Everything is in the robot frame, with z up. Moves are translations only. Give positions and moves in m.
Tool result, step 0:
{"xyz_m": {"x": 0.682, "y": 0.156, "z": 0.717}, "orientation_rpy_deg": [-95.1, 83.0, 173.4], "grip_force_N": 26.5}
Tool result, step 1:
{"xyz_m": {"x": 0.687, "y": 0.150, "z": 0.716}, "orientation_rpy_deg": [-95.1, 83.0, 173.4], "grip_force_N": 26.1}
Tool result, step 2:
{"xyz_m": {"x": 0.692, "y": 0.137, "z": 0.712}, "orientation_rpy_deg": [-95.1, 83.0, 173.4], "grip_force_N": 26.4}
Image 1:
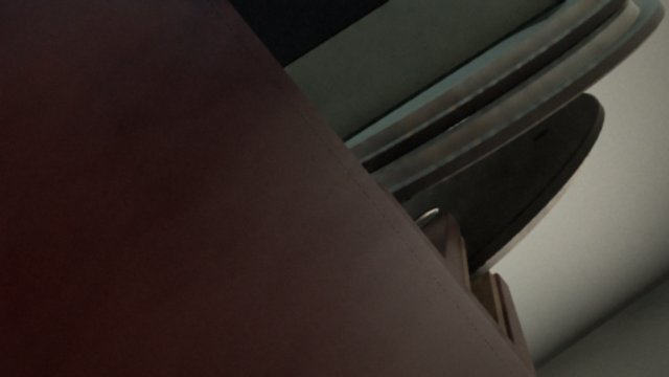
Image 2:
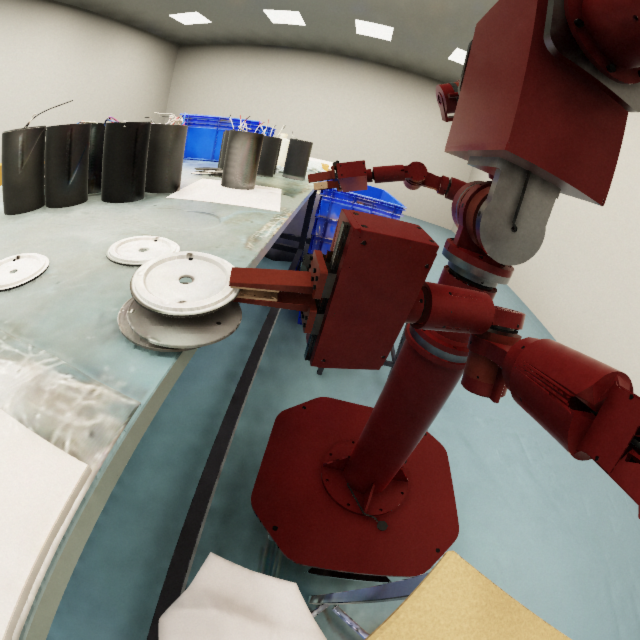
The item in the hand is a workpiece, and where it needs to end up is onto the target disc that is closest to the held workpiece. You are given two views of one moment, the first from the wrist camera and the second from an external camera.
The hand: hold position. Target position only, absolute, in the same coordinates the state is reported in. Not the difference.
{"x": 0.692, "y": 0.137, "z": 0.712}
